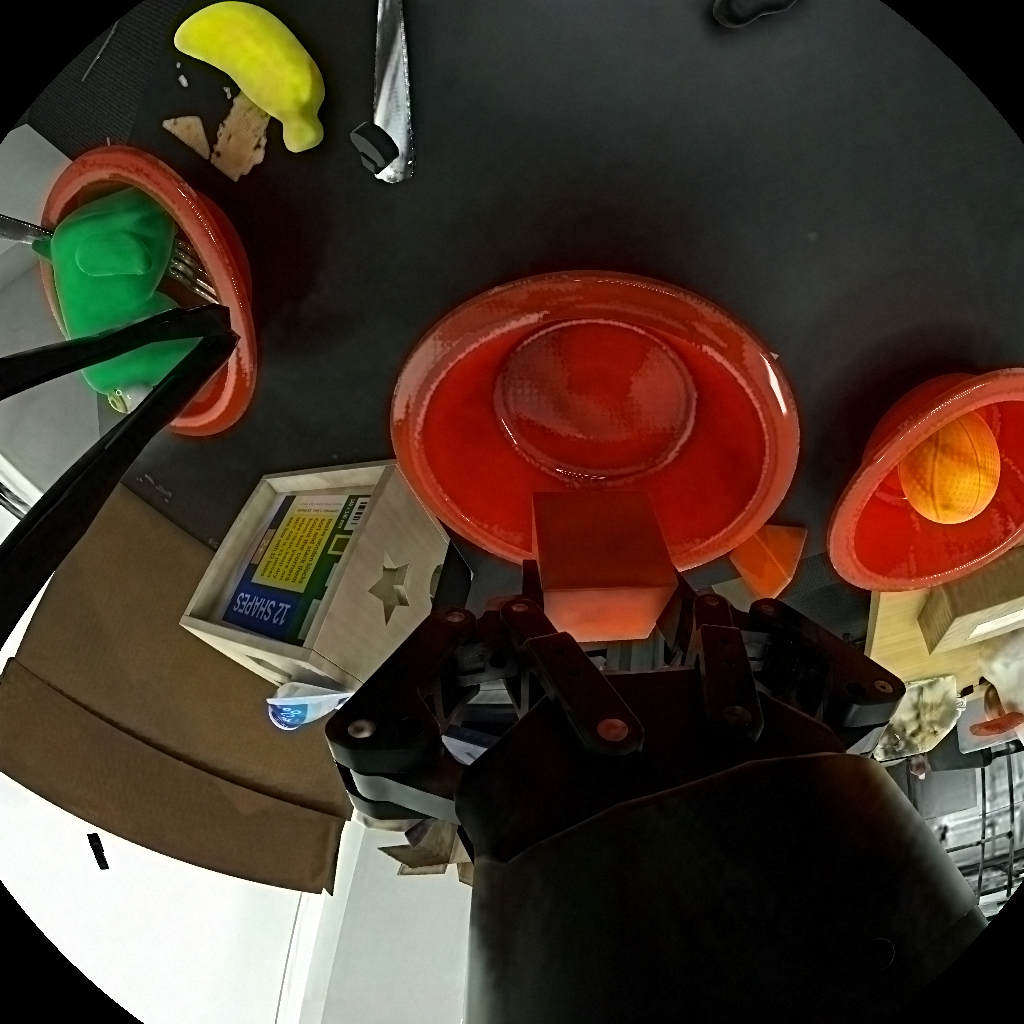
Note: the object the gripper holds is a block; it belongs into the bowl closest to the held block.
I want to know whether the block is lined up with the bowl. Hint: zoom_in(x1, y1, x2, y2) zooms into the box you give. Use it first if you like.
zoom_in(250, 60, 880, 690)
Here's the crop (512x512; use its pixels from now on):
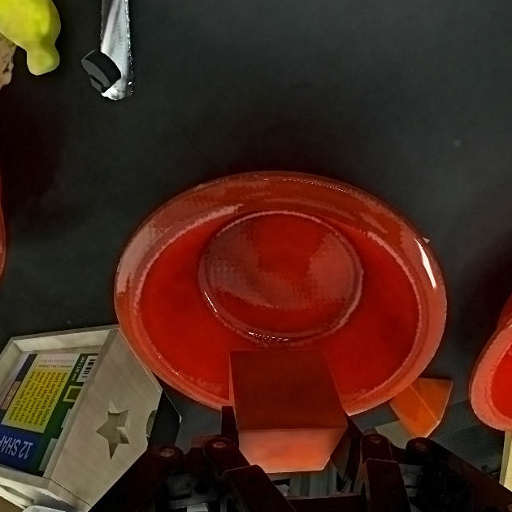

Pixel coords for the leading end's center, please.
(272,378)

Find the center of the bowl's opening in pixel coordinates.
(275,340)

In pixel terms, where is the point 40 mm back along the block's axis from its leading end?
(279,446)

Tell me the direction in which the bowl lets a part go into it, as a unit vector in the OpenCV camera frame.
[0.18, -0.78, 0.60]

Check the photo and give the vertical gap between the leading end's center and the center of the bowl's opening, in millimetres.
13.2 mm

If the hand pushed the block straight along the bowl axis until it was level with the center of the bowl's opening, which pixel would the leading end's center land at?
(274,359)

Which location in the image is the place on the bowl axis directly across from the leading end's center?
(273,359)

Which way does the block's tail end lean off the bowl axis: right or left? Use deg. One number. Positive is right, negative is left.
10

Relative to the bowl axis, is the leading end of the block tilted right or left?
Left

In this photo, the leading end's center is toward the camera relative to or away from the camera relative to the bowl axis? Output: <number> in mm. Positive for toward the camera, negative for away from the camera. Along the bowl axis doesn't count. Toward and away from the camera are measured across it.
-15.5

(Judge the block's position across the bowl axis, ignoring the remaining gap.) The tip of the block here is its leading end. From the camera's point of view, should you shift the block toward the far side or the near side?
The near side

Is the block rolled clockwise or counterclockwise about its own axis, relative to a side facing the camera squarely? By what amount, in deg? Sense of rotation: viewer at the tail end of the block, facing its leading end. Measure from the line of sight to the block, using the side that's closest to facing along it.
Clockwise, 10°

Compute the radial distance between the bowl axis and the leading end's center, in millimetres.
15.5 mm
